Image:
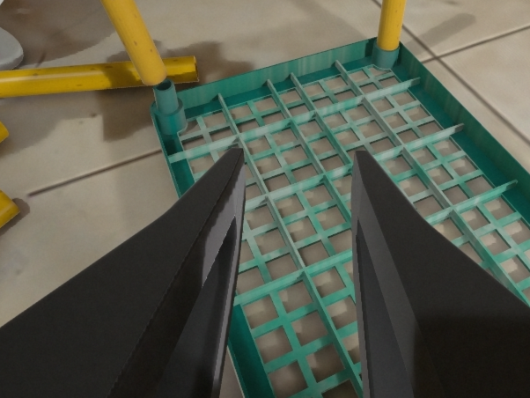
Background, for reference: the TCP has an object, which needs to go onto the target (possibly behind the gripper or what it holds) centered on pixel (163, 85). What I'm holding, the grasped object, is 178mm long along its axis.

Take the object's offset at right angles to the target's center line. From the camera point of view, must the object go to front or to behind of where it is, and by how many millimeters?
To front, 6.3 mm
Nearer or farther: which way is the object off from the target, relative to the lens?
Farther
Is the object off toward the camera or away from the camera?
away from the camera
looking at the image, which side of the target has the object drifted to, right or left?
left
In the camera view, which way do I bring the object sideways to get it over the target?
To the right
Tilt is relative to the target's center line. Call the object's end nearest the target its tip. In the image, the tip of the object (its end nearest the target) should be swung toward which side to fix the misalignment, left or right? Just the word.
left
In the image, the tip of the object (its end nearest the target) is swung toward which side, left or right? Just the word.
right
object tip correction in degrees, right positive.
-10
